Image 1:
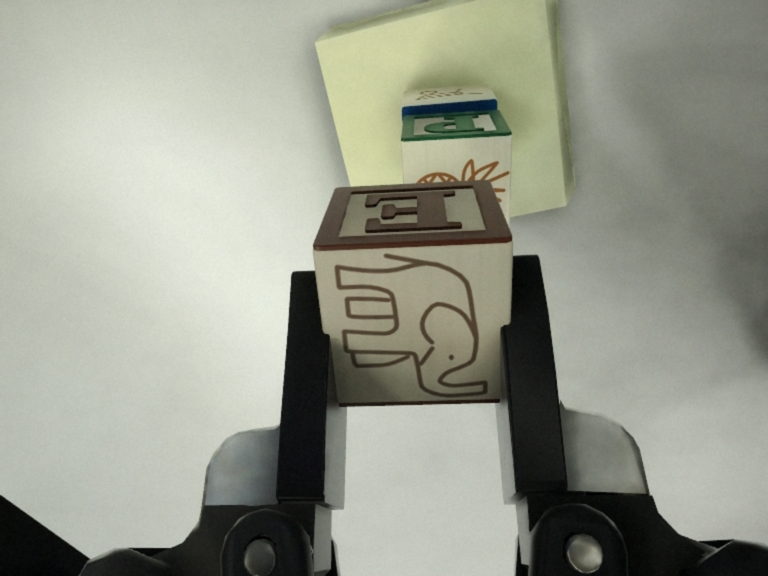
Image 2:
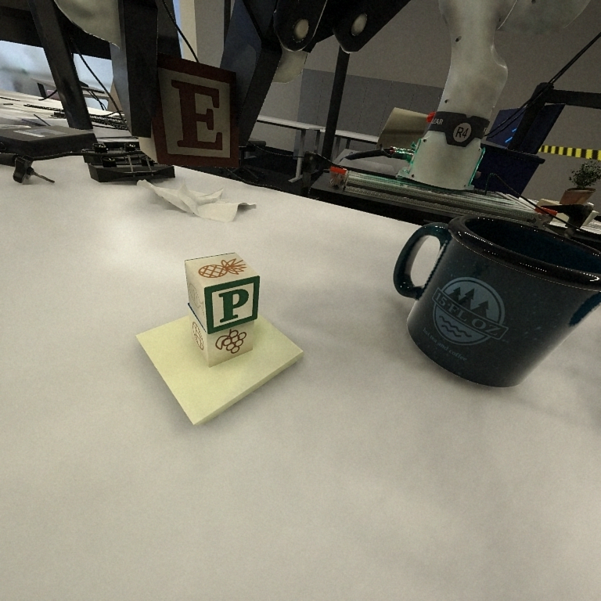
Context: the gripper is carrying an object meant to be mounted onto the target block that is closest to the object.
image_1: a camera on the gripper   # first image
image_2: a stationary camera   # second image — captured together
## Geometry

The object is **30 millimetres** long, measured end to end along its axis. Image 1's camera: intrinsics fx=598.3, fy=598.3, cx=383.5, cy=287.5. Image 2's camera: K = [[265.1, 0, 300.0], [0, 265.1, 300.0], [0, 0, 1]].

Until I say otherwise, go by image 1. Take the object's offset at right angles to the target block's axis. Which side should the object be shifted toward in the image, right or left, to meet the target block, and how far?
Right, 10.8 mm
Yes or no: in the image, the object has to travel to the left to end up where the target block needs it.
No
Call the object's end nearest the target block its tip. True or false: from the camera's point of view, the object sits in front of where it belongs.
True
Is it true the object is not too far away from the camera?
Yes
